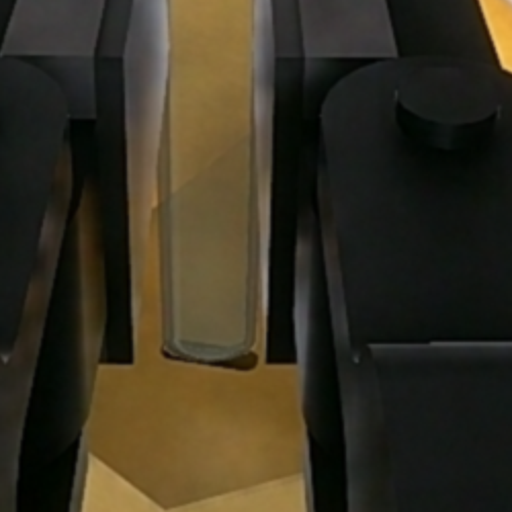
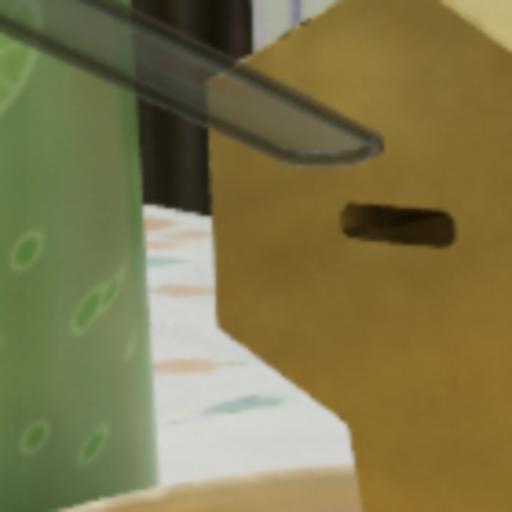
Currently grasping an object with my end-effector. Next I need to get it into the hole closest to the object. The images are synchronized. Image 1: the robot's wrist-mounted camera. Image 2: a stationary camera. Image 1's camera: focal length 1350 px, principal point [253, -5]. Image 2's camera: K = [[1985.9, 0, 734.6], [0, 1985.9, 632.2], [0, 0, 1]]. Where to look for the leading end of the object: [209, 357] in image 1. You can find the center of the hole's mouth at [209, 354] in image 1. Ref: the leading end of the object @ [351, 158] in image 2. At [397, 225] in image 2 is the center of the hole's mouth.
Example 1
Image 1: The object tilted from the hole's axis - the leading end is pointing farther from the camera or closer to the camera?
farther

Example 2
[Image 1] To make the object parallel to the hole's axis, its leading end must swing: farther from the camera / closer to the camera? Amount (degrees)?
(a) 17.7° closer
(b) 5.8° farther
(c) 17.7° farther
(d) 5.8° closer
a

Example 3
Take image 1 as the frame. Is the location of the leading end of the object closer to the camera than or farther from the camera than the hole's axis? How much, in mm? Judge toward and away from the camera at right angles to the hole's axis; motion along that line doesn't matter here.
7 mm closer

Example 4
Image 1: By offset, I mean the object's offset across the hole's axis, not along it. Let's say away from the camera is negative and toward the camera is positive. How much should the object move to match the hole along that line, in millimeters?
-7 mm

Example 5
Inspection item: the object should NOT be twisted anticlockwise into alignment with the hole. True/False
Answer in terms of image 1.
True
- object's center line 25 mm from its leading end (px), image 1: [209, 245]
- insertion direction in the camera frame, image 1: [-0.03, 0.86, 0.51]
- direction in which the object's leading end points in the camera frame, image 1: [-0.03, 0.66, 0.75]
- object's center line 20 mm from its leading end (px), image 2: [229, 103]
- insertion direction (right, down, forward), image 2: [0.31, -0.30, 0.90]
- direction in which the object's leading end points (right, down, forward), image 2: [0.33, 0.00, 0.95]
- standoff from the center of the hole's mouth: 6 mm
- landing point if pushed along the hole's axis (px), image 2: [384, 152]
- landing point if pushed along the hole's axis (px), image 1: [208, 396]

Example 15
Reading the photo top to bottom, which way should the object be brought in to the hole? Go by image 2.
Toward the bottom

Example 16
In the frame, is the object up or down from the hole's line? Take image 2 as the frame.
It's up from the line in the frame.
